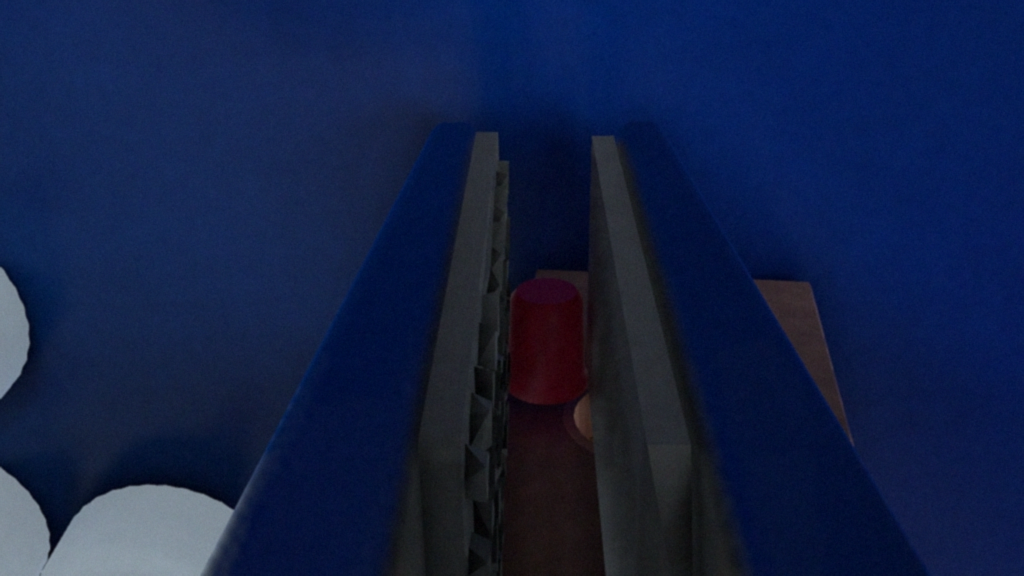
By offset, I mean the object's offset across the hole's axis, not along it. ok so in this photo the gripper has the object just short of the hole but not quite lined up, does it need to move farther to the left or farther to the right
farther to the right
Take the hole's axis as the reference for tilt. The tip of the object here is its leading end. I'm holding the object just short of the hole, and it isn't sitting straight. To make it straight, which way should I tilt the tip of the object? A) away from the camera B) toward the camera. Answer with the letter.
A
